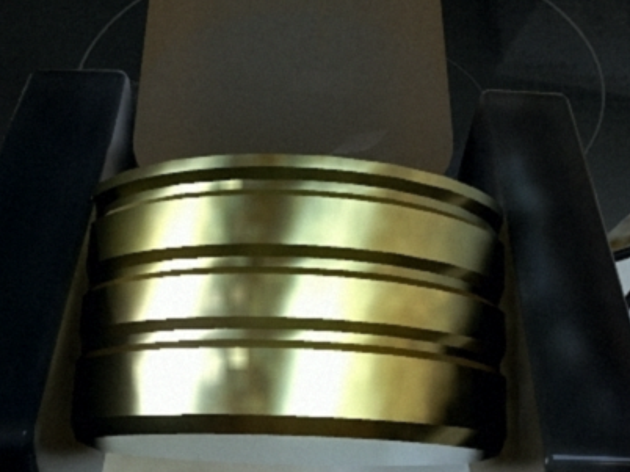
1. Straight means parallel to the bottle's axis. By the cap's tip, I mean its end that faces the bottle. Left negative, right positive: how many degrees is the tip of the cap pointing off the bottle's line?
1.9°
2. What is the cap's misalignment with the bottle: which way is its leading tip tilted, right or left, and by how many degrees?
Right, 1.9 degrees
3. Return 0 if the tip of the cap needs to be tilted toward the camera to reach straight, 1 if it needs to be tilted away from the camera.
1
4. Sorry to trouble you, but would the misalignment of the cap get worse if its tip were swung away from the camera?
No
